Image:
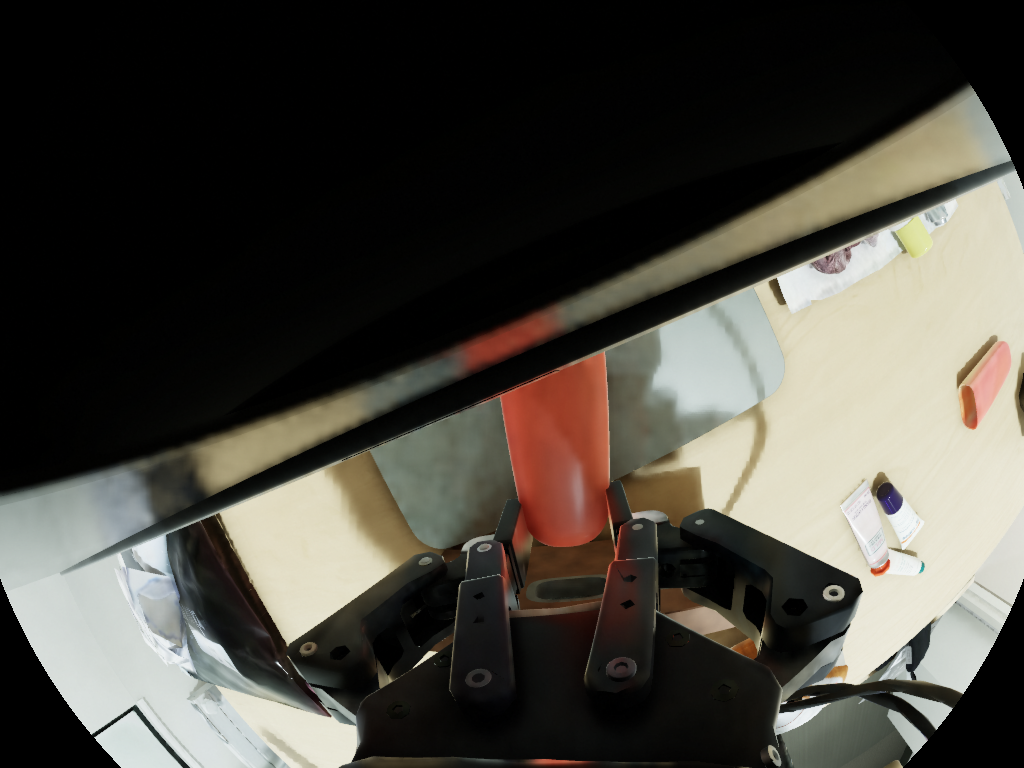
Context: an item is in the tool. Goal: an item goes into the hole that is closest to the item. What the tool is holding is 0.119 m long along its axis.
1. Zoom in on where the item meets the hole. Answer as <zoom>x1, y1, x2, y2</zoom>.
<zoom>400, 300, 740, 640</zoom>
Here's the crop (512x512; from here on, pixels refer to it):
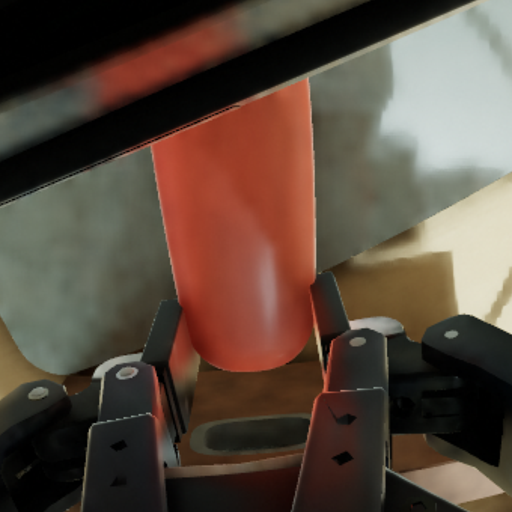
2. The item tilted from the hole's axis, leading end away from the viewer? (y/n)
Yes
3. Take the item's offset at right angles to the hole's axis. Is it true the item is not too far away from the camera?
Yes
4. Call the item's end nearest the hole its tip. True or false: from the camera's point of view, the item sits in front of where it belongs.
True
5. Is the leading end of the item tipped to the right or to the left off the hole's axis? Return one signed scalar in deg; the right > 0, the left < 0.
-1.0
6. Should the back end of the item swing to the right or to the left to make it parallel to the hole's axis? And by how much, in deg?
1.0° left
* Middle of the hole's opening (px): (259, 434)
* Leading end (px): (253, 365)
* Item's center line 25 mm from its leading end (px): (247, 287)
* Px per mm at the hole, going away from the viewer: 1.7
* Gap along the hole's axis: 29.8 mm
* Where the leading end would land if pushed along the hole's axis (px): (261, 448)
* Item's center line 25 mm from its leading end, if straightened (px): (245, 285)
